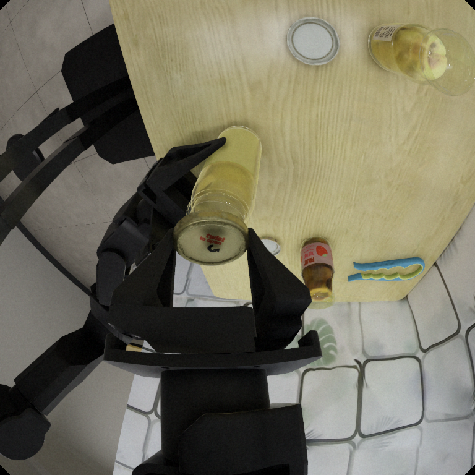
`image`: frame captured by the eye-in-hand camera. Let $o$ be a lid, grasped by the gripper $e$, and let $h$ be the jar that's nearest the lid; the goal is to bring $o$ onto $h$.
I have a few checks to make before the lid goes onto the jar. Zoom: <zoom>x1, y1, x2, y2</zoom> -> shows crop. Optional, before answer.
<zoom>140, 180, 270, 310</zoom>
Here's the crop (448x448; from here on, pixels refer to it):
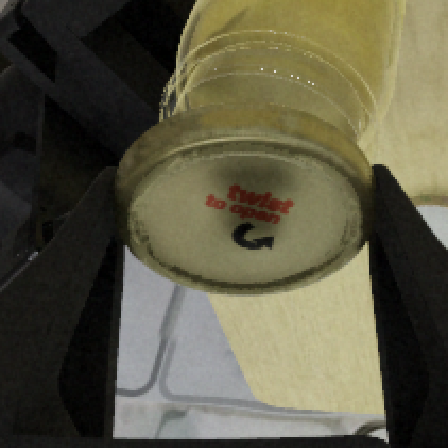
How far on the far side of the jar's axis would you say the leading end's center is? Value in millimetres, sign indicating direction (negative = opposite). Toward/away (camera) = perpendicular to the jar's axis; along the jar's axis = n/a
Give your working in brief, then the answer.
Leading end at (245, 196), jar at (263, 150)
Gap along the axis ≈ 16.3 mm
Pushed straight on, it lands at (260, 142)
Its miss has a component of 6.8 px nearer to the camera
Scale that way ≈ 2.96 px/mm
Offset = 6.8 / 2.96 = 2.3 mm
So: -2.3
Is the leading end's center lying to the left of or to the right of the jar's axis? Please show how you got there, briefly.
Leading end at (245, 196), jar at (263, 150)
Gap along the axis ≈ 16.3 mm
Pushed straight on, it lands at (260, 142)
Its miss has a component of 5.0 px to the left
Scale that way ≈ 4.35 px/mm
Offset = 5.0 / 4.35 = 1.1 mm
So: left
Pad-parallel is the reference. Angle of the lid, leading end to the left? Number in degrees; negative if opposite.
0
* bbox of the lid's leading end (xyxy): [114, 99, 375, 271]
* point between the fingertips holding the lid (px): (245, 184)
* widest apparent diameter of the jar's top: 218 px
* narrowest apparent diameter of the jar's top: 148 px
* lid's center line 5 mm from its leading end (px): (244, 214)
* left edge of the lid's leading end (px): (114, 180)
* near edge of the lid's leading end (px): (270, 100)
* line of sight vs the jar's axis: 48 deg
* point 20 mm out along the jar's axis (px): (244, 217)
